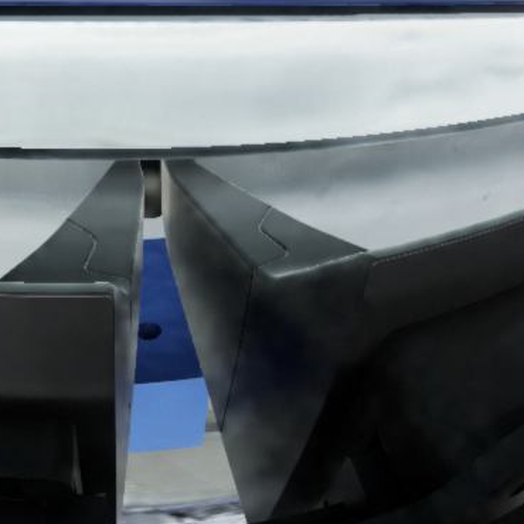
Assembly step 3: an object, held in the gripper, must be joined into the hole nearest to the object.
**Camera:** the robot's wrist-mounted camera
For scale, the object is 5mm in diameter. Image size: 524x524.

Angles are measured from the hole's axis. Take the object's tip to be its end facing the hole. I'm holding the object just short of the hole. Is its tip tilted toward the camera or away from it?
Toward the camera.

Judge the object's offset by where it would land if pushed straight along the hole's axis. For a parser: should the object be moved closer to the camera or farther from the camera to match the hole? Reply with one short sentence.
It should be moved farther from the camera.

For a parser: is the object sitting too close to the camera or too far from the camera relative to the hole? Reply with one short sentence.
It is too close to the camera.
